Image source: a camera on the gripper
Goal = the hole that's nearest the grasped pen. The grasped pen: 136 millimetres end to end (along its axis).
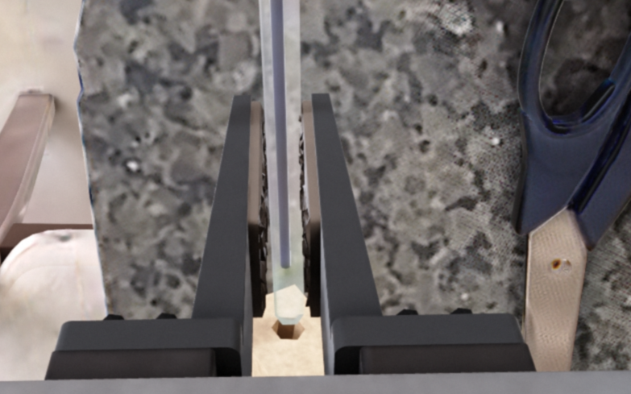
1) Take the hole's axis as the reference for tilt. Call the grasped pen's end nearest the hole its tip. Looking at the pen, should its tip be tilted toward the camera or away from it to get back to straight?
toward
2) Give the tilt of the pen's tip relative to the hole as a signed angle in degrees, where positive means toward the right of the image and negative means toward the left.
+7°
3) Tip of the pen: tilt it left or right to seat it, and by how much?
Left by 7°
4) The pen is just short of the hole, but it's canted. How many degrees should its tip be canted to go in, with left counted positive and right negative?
+7°
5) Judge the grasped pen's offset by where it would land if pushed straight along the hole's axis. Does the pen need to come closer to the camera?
Yes.
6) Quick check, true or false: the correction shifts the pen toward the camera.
True
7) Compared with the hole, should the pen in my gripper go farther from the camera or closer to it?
It should go closer to the camera.
